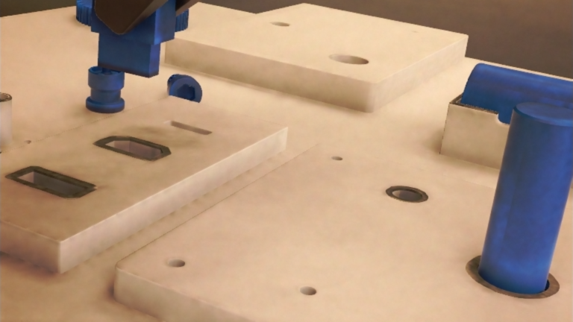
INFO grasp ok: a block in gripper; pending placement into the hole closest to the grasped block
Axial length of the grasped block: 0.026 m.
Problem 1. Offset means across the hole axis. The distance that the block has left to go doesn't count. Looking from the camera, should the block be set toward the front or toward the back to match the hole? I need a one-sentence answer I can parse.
It should be set toward the front.

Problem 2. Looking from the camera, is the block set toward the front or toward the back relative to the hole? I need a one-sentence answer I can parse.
It is set toward the back.

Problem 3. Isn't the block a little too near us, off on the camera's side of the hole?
No

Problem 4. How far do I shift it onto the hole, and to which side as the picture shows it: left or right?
2.4 mm to the right
